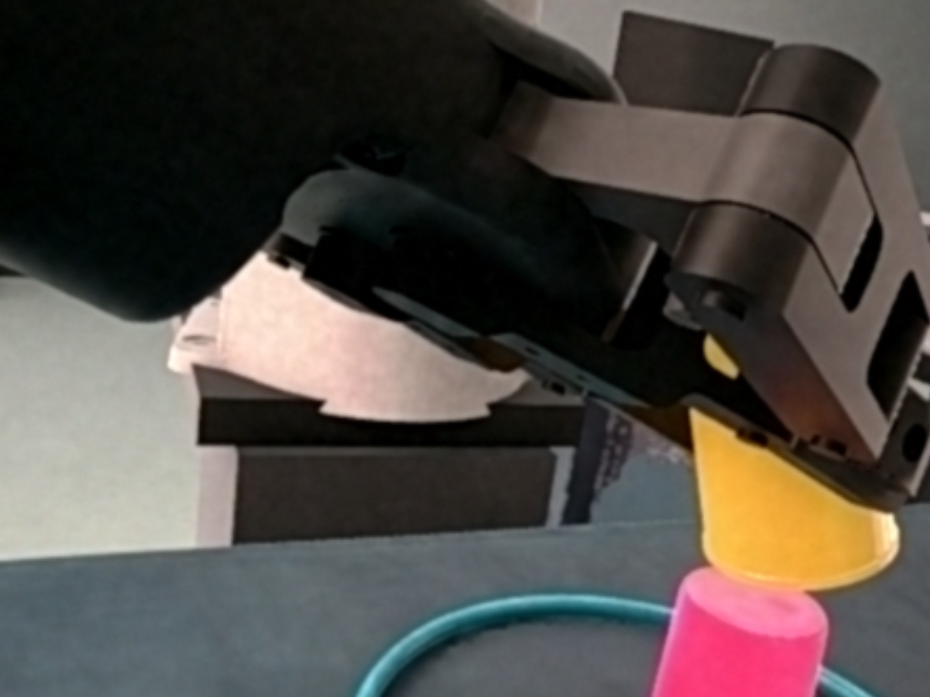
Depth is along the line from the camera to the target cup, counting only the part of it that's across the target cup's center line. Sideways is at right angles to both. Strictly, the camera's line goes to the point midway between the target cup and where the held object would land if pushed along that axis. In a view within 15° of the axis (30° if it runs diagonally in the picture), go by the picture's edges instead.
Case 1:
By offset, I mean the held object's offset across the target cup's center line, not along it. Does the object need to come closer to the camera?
Yes.

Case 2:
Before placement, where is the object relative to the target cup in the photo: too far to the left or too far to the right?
It's too far to the right.

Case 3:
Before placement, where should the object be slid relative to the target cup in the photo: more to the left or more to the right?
It should be slid more to the left.

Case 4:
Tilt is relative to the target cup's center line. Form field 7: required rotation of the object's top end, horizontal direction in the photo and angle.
Right, 17°

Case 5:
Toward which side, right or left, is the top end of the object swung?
left

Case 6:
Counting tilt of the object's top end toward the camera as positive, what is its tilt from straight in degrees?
9°

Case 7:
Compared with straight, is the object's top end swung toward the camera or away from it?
The top end is swung toward the camera.
